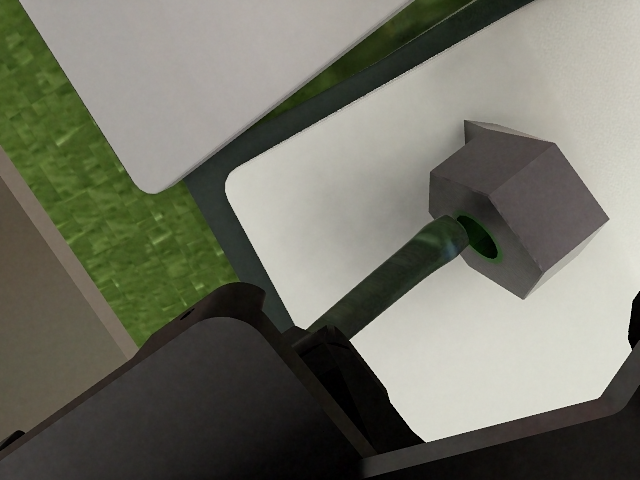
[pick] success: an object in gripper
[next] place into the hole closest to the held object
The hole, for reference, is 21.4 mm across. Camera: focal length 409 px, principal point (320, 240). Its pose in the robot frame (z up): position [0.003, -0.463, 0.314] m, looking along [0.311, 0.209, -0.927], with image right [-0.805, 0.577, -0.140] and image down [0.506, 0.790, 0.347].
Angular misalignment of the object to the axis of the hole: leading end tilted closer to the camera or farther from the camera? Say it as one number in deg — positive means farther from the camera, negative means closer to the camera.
0

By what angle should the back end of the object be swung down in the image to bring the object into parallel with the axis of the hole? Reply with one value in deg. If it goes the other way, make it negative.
-1

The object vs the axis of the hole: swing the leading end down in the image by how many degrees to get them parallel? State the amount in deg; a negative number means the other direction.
1

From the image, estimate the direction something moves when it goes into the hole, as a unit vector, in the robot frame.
[-0.91, 0.00, -0.40]

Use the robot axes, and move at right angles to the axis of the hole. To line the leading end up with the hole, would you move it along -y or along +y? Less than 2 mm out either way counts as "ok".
+y

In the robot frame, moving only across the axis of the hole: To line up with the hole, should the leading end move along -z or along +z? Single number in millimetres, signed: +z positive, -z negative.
0.6

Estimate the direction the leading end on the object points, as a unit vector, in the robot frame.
[-0.91, -0.01, -0.41]

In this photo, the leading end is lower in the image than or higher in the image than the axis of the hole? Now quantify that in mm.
higher, 7.4 mm

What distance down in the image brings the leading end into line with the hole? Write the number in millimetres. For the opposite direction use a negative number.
7.4

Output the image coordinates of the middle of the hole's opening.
(476, 237)

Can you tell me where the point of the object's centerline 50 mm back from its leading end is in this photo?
(359, 306)

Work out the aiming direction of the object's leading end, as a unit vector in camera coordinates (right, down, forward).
[0.79, -0.61, 0.09]

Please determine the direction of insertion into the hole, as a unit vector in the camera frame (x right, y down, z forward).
[0.79, -0.60, 0.09]

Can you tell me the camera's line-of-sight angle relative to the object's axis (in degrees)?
69°

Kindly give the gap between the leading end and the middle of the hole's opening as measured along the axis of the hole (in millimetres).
3.7 mm

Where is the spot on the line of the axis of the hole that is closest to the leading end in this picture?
(469, 242)

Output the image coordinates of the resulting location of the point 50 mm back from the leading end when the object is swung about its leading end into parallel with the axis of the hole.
(358, 305)

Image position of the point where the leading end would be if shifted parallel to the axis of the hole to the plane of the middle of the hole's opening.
(465, 221)
